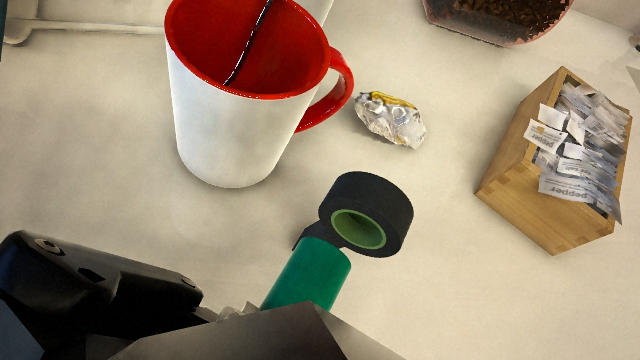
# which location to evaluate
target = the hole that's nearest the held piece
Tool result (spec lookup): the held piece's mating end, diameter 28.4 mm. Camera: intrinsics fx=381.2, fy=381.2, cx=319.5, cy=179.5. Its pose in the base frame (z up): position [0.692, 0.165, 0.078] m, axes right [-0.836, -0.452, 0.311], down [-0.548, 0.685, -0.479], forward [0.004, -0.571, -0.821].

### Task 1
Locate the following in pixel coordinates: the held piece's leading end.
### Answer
(325, 253)
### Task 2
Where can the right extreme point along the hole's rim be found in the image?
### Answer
(381, 242)
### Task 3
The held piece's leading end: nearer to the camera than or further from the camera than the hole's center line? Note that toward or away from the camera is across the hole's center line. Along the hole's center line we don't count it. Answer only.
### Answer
Nearer
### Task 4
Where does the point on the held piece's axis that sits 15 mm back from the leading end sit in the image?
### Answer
(311, 279)
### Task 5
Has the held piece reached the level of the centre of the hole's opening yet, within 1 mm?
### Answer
No
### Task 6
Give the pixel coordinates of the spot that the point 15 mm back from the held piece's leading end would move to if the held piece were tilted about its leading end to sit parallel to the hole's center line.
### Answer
(311, 279)
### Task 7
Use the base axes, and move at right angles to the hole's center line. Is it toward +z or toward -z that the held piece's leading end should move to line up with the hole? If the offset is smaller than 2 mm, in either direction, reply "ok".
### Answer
-z
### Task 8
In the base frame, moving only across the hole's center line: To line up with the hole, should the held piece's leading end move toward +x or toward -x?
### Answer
-x
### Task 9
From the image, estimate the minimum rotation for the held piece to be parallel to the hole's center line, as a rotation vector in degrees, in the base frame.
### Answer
[3, 0, 0]
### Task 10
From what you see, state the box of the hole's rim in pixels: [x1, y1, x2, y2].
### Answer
[334, 212, 382, 246]
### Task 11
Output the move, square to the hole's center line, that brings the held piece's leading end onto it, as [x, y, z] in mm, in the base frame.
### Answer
[-10.4, 0.0, -10.5]
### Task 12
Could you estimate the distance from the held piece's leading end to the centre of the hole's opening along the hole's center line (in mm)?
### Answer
27.9 mm
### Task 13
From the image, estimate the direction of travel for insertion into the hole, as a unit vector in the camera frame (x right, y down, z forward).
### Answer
[0.45, -0.69, 0.57]
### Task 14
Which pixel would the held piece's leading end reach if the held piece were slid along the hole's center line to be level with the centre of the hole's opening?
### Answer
(349, 211)
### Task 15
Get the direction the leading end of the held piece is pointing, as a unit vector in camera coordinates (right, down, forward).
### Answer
[0.47, -0.72, 0.52]
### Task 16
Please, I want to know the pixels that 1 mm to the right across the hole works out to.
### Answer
1.8
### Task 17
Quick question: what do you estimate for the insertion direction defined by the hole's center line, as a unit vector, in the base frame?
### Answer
[0.00, -1.00, 0.00]
